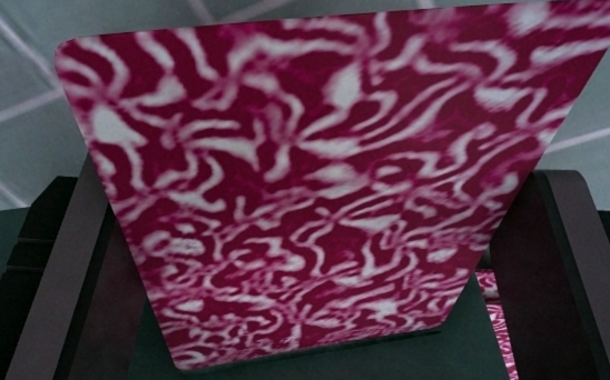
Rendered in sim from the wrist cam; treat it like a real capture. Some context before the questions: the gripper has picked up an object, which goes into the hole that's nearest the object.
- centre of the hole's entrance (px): (313, 350)
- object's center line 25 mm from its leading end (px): (319, 296)
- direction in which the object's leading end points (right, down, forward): [-0.01, 0.62, 0.79]
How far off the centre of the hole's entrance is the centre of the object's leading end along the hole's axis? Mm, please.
Can't tell exactly when looking along the axis: probably 0 to 7 mm. A look from the side would settle it.
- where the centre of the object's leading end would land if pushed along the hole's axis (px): (311, 350)
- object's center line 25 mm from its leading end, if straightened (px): (326, 321)
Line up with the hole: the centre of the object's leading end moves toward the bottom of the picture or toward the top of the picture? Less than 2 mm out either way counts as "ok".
ok
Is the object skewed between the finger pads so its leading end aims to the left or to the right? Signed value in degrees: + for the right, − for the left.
0.0
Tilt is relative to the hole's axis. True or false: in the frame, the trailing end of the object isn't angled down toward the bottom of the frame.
True
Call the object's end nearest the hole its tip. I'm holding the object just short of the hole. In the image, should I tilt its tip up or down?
Up
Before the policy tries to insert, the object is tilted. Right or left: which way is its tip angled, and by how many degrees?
Right, 2.2 degrees
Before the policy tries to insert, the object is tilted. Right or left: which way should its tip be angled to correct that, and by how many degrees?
Left, 2.2 degrees
